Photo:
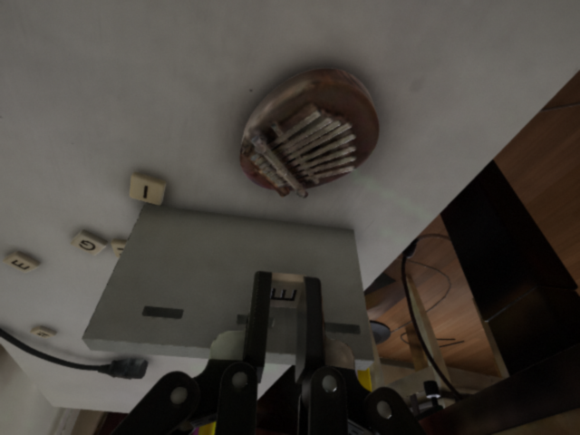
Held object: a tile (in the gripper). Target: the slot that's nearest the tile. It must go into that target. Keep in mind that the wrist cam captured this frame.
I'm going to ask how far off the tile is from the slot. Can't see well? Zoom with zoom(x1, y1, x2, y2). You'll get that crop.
zoom(230, 250, 350, 370)
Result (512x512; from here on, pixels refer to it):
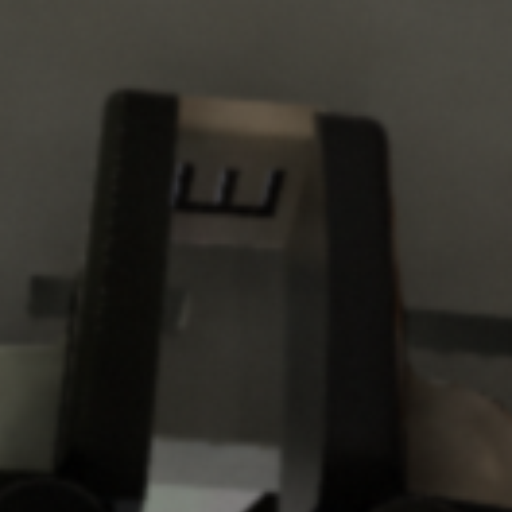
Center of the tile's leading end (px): [213, 229]
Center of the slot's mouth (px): [108, 302]
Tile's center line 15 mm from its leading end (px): [233, 143]
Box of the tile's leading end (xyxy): [126, 205, 300, 253]
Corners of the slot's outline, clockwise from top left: [30, 274], [189, 288], [186, 329], [24, 315]
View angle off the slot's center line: 25 degrees
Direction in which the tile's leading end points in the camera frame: [-0.15, 0.77, 0.62]
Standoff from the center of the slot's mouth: 24.2 mm
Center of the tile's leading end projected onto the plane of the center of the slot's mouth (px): [186, 323]
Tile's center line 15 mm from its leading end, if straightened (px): [233, 159]
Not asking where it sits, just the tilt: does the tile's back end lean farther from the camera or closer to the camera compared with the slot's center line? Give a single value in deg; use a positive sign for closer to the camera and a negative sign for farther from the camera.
-8
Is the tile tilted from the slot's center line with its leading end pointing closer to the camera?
Yes
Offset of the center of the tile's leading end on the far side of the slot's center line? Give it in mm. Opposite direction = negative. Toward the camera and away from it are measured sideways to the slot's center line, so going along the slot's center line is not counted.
-0.4
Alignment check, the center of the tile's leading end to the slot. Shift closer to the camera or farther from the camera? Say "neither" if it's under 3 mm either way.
neither
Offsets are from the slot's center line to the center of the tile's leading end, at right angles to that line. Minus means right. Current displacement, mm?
-10.0 mm
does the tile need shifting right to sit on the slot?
no
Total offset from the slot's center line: 10.0 mm
